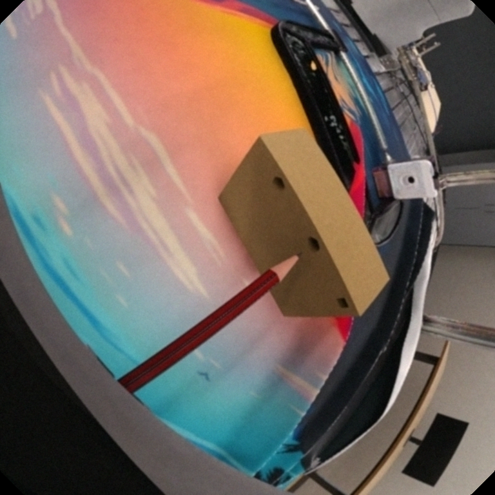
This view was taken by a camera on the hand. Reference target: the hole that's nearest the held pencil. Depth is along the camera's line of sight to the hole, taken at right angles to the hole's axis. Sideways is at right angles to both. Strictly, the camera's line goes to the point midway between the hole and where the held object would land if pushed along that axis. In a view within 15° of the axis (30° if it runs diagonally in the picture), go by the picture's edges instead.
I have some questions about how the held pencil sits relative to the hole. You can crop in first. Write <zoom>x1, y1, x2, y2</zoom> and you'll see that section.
<zoom>230, 200, 340, 310</zoom>
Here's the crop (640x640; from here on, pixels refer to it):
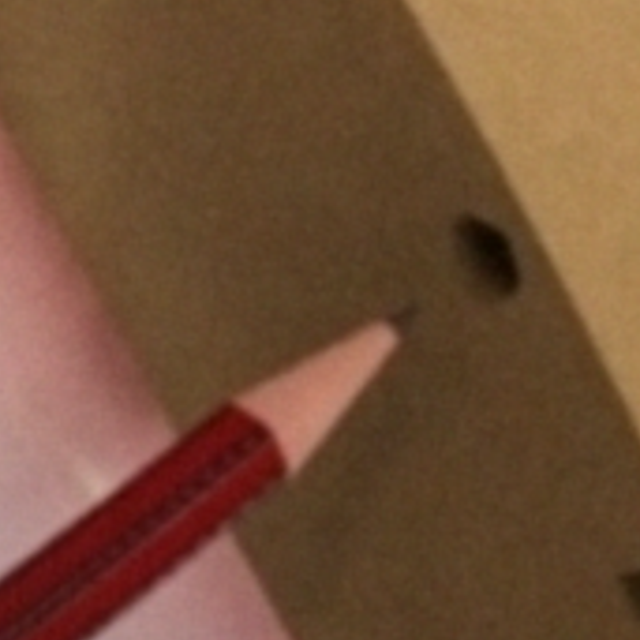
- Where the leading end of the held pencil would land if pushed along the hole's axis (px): (466, 273)

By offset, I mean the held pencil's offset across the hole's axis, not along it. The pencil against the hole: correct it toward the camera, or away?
toward the camera

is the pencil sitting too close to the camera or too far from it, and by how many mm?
too far from the camera, 2 mm
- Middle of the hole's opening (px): (480, 260)

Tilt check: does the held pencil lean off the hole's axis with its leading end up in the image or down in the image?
Up

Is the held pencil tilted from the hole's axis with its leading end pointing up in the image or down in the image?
Up
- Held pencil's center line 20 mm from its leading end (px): (241, 453)
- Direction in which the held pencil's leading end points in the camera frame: [0.73, -0.50, 0.46]
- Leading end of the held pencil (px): (419, 305)
